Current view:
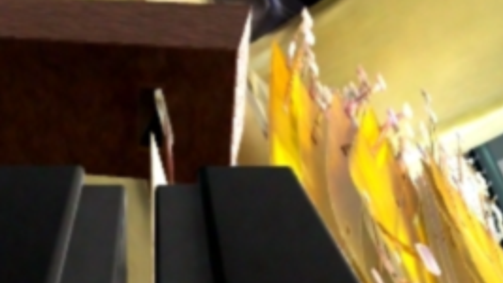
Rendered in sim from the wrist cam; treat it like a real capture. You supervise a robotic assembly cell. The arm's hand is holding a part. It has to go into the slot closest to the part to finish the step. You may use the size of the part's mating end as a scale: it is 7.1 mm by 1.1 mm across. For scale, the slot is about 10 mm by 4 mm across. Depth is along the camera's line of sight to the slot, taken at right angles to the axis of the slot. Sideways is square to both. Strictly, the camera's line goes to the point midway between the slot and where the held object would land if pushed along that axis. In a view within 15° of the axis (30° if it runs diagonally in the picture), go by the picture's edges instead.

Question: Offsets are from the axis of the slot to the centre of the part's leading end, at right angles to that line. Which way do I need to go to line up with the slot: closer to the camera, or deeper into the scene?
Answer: Deeper into the scene.
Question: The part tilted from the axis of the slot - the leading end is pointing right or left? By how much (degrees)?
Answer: left, 9 deg
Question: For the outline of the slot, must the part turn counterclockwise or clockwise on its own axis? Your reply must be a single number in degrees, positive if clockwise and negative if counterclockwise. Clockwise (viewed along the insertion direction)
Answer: 15
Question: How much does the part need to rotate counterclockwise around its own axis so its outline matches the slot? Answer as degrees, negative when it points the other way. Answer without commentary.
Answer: -15
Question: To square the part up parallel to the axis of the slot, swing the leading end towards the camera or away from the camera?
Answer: towards
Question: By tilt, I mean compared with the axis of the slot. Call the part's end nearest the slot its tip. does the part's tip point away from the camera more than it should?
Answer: yes
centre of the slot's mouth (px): (150, 118)
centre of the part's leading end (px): (163, 109)
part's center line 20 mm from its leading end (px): (166, 158)
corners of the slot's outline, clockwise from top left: (139, 87), (163, 88), (162, 147), (139, 145)
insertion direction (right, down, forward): [0.18, -0.54, 0.82]
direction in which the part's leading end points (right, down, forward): [0.00, -0.55, 0.84]
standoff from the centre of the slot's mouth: 0.11 cm
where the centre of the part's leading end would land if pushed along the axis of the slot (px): (164, 107)
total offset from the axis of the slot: 0.30 cm
